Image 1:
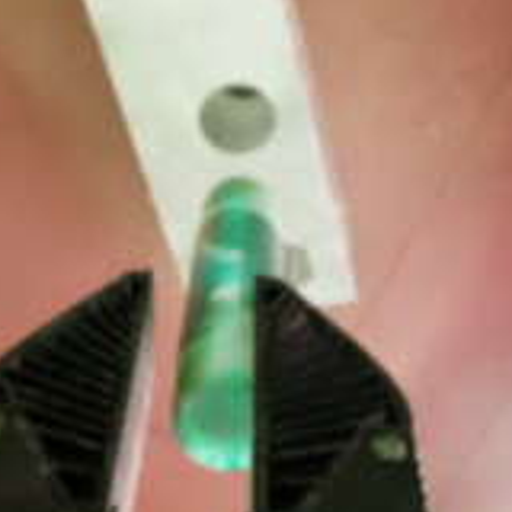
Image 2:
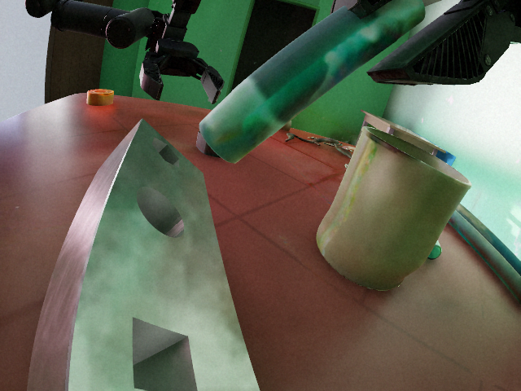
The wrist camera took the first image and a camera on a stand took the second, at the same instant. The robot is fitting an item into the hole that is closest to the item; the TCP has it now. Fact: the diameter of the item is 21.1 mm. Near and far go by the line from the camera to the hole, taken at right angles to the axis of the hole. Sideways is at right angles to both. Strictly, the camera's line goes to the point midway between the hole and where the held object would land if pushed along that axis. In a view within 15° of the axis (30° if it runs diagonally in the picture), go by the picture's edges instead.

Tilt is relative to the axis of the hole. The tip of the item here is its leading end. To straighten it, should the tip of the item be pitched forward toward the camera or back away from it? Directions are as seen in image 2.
The tip should be pitched forward toward the camera.
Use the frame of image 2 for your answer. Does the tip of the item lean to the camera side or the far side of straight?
It leans to the far side, by 8°.
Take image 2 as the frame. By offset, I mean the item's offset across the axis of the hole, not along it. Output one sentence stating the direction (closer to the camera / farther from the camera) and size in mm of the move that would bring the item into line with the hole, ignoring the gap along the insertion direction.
Move it 12.4 mm closer to the camera.
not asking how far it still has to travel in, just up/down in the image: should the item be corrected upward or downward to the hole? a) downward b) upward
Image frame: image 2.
a
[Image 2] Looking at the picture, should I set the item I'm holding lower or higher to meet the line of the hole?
lower
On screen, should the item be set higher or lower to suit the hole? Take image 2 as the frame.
lower
